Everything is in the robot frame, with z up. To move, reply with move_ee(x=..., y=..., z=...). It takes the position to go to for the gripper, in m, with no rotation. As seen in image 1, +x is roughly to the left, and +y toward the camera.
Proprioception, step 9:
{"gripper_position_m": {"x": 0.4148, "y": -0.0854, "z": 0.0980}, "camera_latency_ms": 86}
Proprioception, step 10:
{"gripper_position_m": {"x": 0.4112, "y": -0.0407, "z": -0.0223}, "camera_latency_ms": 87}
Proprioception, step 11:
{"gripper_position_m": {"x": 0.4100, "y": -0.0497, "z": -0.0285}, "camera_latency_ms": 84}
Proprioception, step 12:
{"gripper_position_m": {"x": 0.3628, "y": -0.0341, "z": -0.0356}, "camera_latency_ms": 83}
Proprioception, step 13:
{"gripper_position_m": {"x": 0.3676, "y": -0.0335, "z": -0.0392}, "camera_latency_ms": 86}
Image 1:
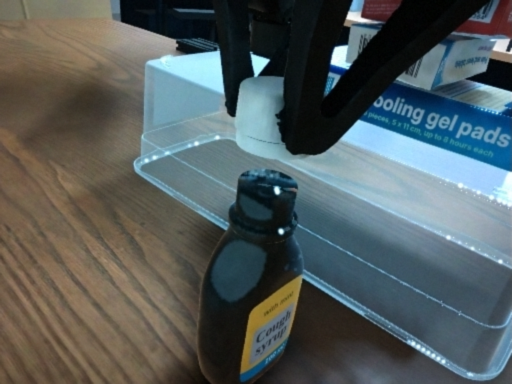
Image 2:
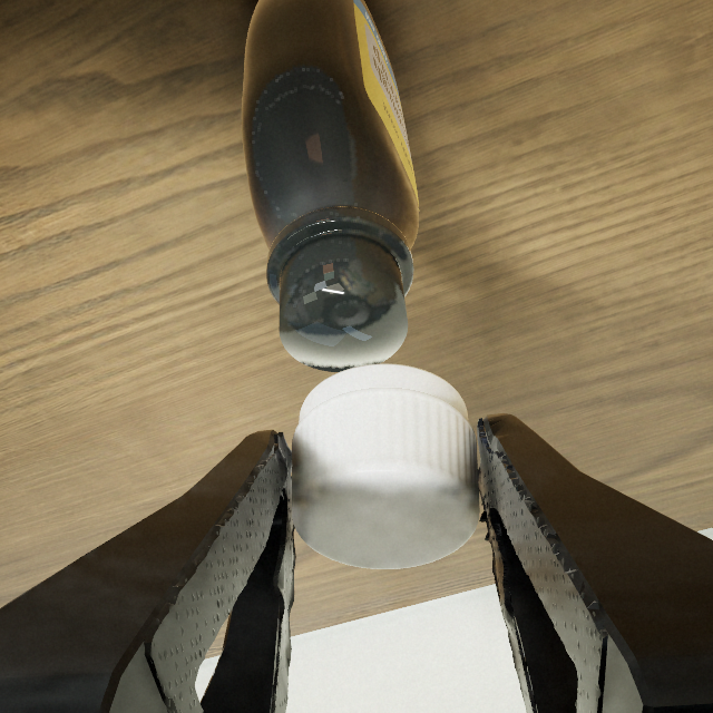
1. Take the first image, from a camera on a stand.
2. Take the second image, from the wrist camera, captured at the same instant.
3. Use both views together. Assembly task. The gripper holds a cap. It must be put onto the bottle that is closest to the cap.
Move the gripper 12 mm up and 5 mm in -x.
move_ee(x=0.3626, y=-0.0335, z=-0.0272)
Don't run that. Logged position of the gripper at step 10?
{"x": 0.4112, "y": -0.0407, "z": -0.0223}
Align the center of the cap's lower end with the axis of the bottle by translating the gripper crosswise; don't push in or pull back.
move_ee(x=0.3679, y=-0.0399, z=-0.0392)
